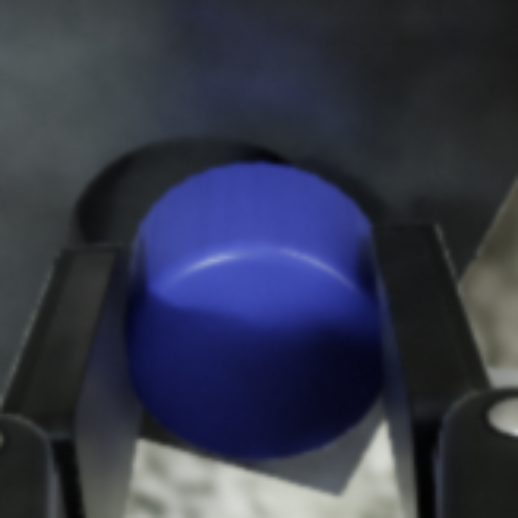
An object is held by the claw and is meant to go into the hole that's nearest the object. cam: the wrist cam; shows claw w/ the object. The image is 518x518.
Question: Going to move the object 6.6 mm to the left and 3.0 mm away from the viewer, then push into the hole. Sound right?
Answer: No. Swing the object's rear end 2.4° away from the viewer, pivoting on its leading end. Then make that move, and guide it straight in.
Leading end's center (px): (255, 272)
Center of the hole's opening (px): (203, 254)
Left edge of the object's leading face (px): (129, 268)
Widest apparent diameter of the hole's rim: 276 px
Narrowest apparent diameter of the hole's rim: 223 px
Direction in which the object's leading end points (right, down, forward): [0.06, -0.40, 0.92]
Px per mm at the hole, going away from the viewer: 6.3
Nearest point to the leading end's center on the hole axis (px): (201, 290)
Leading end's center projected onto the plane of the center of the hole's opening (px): (255, 236)
